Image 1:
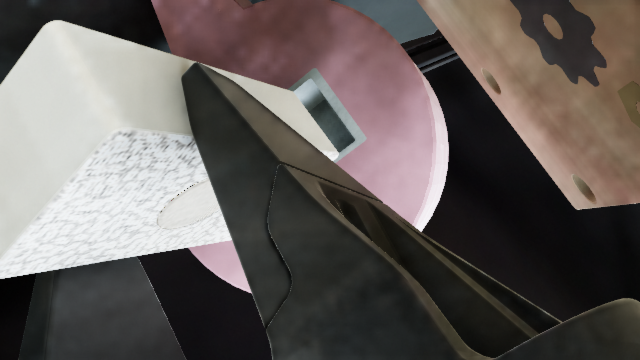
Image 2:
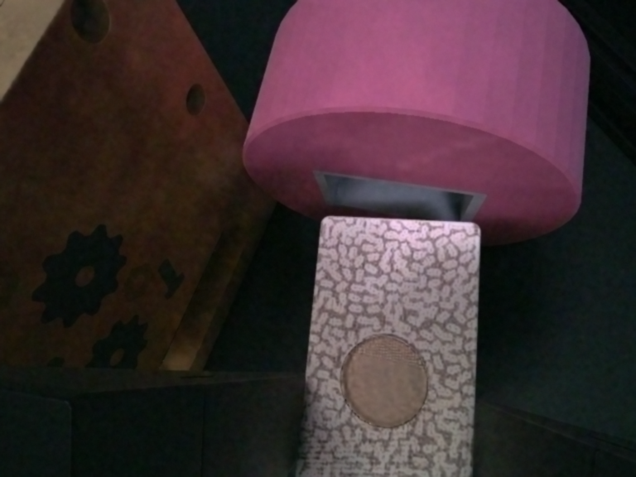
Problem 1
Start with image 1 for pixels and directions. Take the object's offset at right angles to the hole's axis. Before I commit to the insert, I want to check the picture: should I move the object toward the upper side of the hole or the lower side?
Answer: Move it toward the upper side in the picture.
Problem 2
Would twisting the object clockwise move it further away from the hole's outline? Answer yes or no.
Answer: No
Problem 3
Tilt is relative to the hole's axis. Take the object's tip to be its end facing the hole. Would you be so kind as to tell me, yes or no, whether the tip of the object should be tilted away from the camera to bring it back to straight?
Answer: Yes
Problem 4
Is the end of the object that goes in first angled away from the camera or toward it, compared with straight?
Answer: toward
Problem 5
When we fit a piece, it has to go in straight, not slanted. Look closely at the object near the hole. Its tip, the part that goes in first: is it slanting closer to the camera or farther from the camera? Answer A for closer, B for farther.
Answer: A
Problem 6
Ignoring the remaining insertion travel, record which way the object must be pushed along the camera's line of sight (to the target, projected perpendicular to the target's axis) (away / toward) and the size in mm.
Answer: Away, 1 mm
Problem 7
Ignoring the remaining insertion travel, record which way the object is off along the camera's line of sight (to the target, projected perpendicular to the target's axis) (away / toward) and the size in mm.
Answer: Toward, 1 mm
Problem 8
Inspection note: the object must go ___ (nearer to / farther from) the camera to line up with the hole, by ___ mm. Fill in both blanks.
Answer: Farther from, 1 mm
